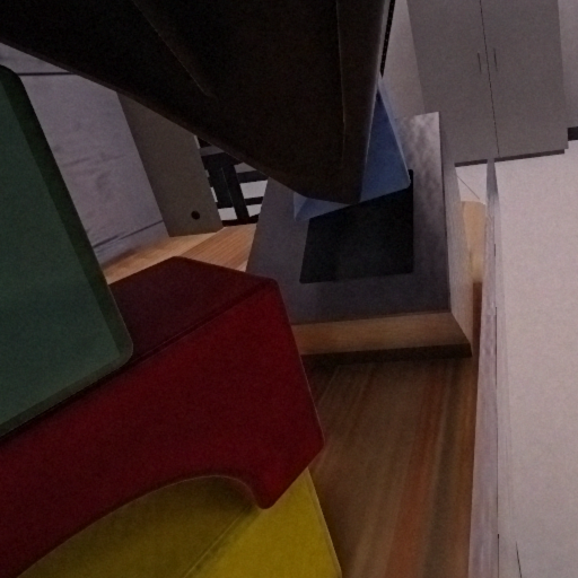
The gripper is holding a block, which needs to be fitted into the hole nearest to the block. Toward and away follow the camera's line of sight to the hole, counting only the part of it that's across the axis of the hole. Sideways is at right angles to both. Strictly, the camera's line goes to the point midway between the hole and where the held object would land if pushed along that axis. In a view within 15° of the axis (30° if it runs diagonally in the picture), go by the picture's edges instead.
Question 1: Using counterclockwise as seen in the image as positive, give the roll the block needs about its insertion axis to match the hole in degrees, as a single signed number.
-12.3
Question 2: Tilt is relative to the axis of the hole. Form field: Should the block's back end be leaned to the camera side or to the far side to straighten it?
The back end should be leaned 2.2° to the camera side.
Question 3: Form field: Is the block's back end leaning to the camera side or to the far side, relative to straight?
The back end leans 2.2° to the far side.
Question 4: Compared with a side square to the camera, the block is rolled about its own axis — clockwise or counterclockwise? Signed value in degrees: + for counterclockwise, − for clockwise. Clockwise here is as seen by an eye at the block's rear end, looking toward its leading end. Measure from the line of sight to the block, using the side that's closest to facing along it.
-15.8
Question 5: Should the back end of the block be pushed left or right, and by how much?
Left, 2.3°
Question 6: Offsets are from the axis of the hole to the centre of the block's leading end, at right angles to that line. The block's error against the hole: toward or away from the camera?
Away
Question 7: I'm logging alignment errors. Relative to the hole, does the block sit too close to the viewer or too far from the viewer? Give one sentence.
It sits too far from the viewer.
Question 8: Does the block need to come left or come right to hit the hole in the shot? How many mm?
Left, 7.0 mm
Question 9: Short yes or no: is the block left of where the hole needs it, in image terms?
No
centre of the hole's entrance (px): [359, 223]
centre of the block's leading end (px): [348, 159]
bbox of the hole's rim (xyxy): [298, 168, 413, 284]
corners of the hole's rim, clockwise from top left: [315, 183], [413, 168], [413, 272], [298, 284]
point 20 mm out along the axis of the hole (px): [327, 182]
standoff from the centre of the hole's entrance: 13.2 mm
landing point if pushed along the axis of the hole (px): [365, 187]
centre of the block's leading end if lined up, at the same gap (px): [339, 198]
